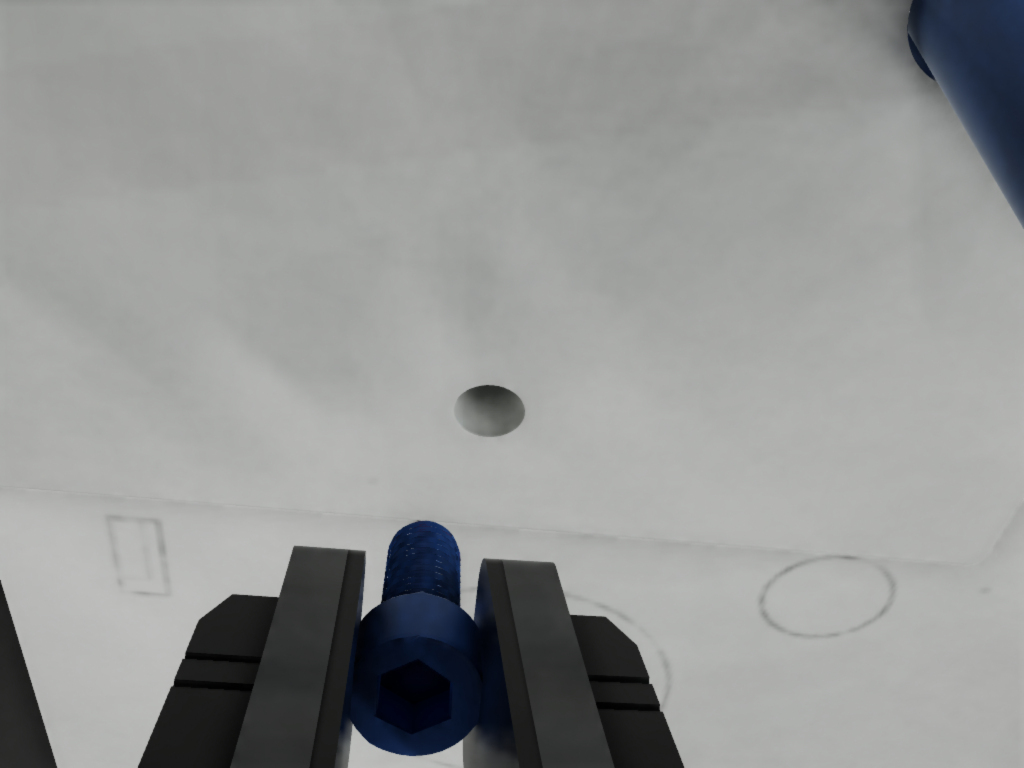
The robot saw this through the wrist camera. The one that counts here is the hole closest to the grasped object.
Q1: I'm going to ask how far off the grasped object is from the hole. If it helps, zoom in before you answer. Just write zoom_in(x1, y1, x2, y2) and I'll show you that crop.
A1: zoom_in(130, 178, 720, 768)
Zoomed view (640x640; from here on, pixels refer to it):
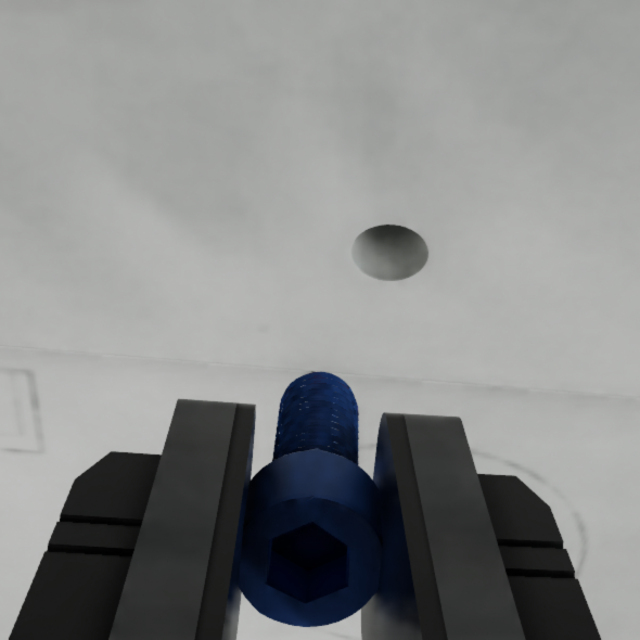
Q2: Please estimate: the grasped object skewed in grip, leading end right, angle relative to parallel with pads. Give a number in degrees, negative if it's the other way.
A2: 2
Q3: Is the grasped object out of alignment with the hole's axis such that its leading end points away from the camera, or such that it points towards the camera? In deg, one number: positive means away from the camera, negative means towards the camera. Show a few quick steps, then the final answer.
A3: If it were straight, the grasped object would be seen about 51° from end-on
It's seen about 27° from end-on
Its rear end leans 51 - 27 = 24° towards the camera, so its leading end points away from the camera
So: 24
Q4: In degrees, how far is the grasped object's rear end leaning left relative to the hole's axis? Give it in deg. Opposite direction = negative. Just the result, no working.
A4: -1
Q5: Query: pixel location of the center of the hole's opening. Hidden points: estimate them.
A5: [389, 254]
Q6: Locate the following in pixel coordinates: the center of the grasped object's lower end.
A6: [319, 407]
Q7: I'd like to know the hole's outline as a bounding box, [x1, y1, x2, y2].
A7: [352, 226, 427, 280]
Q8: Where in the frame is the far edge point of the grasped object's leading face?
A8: [317, 442]
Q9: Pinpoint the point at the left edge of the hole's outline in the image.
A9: [351, 251]
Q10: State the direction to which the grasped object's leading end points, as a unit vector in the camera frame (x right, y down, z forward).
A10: [-0.04, -0.31, 0.95]
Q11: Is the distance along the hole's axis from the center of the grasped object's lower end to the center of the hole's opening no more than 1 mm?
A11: no
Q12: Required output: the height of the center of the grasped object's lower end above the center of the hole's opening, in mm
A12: 23.7 mm
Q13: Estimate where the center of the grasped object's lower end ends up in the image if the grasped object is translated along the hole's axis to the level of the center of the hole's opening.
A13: [332, 251]
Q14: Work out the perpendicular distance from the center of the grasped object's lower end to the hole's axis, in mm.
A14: 6.8 mm
